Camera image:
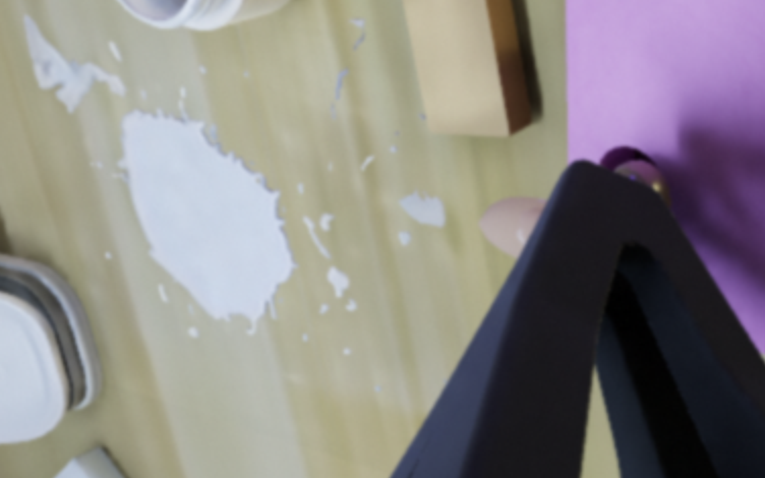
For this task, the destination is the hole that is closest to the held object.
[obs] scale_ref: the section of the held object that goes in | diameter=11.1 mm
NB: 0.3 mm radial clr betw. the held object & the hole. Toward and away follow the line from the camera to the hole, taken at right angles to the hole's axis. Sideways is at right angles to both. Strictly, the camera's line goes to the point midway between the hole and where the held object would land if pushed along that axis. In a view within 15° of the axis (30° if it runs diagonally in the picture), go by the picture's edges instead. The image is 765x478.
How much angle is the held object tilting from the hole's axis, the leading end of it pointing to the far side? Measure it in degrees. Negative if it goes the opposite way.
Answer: 0
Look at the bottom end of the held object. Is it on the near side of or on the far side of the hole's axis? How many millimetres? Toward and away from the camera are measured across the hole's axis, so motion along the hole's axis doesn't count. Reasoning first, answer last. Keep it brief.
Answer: Leading end at (642, 196), hole at (630, 182)
Gap along the axis ≈ 2.8 mm
Pushed straight in, it lands at (651, 189)
Its miss has a component of 12.2 px to the near side
Scale that way ≈ 5.17 px/mm
Offset = 12.2 / 5.17 = 2.4 mm
So: 2.4 mm to the near side
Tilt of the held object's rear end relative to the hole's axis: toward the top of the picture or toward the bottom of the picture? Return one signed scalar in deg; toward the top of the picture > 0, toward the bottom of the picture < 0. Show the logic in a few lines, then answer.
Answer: Leading end at (642, 196)
20 mm back along its center line: (550, 223)
If it were straight, that would be at (570, 254)
The difference has a component of 36.0 px toward the top of the picture
At about 7.43 px/mm, that's 36.0 / 7.43 = 4.8 mm
Its rear end leans asin(4.8 / 20) = 14° that way, so its leading end points toward the bottom of the picture
So: +14
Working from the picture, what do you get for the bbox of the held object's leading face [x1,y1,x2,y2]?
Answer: [614, 160, 672, 233]
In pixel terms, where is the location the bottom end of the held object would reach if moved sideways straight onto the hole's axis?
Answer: (621, 189)
